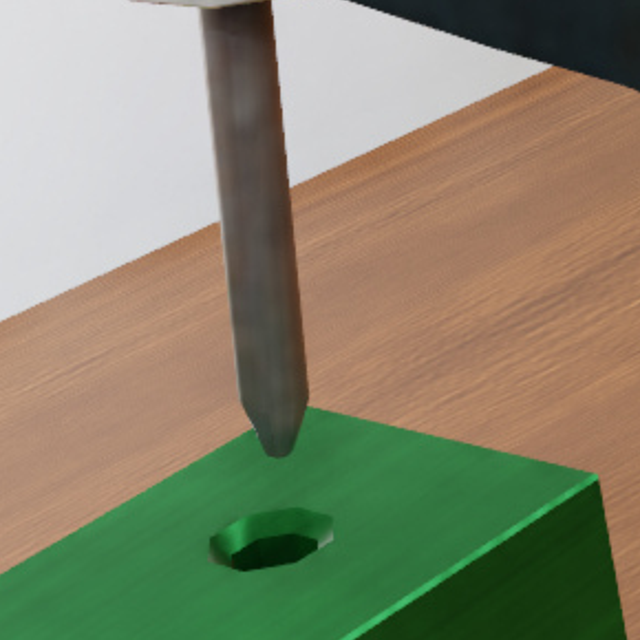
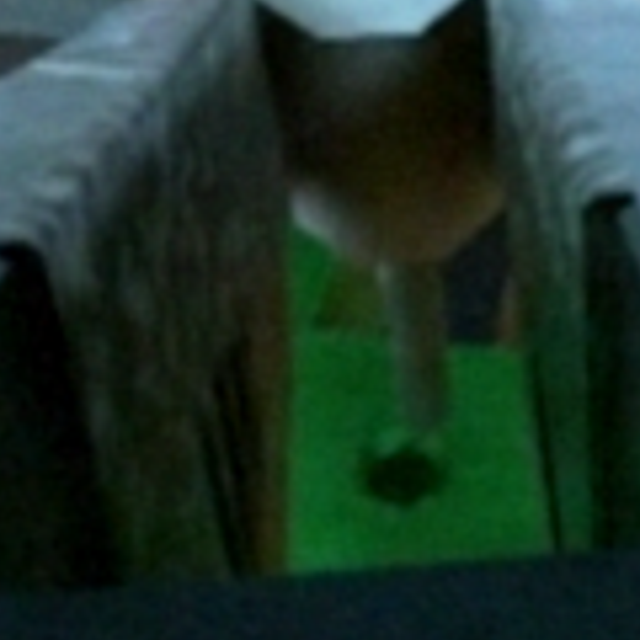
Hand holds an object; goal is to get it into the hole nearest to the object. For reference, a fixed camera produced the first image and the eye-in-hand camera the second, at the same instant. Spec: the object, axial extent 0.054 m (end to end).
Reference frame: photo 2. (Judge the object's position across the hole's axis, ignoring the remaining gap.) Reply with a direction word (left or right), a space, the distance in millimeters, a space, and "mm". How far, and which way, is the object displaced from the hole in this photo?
right 2.9 mm
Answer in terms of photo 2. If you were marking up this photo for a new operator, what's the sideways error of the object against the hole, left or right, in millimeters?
Right, 2.9 mm
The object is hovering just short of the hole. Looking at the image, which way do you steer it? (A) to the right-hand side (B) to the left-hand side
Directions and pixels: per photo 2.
B
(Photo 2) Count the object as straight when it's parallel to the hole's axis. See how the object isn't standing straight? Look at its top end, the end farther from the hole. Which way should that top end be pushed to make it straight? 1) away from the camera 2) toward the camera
1
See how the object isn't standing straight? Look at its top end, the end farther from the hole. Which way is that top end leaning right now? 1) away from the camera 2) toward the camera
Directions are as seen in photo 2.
2
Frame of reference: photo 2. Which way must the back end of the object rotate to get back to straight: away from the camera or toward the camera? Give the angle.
Away from the camera, 6°
